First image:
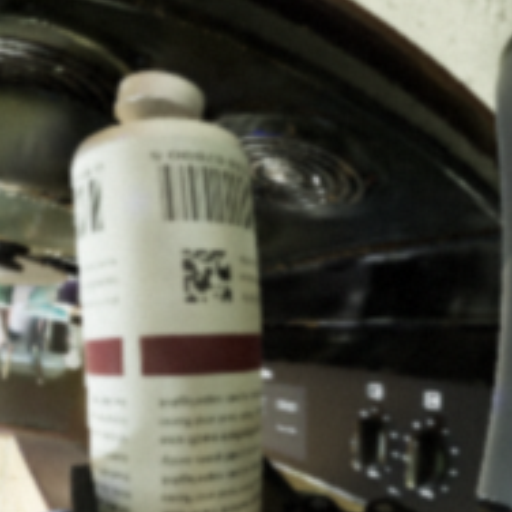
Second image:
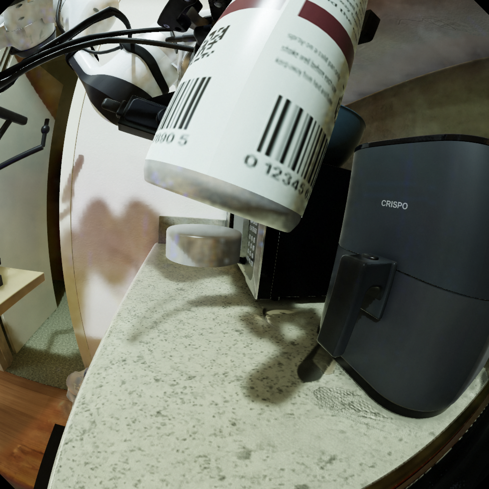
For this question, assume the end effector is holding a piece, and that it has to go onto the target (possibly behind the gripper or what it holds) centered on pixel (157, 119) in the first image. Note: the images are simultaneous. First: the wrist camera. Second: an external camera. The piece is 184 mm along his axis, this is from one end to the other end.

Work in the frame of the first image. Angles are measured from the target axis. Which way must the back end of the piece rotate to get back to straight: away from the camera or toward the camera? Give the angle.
Toward the camera, 4°

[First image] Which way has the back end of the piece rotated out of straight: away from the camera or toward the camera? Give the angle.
Away from the camera, 4°

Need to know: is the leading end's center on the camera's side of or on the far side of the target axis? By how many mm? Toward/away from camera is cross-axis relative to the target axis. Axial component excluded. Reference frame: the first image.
4.5 mm to the far side

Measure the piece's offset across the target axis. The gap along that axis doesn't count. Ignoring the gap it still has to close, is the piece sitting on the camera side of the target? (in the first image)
No

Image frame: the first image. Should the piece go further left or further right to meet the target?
left

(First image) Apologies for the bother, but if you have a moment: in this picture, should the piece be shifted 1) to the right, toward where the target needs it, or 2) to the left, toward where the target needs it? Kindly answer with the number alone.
2

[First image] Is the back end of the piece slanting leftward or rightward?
It slants rightward.

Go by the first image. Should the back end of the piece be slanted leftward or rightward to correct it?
It should be slanted leftward.
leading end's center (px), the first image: [158, 149]
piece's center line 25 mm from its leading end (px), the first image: [165, 225]
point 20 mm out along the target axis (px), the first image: [146, 175]
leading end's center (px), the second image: [217, 205]
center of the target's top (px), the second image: [204, 228]
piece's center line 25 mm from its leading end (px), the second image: [244, 135]
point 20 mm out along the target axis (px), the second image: [209, 170]
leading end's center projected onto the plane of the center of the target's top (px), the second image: [215, 231]
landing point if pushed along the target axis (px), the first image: [162, 127]
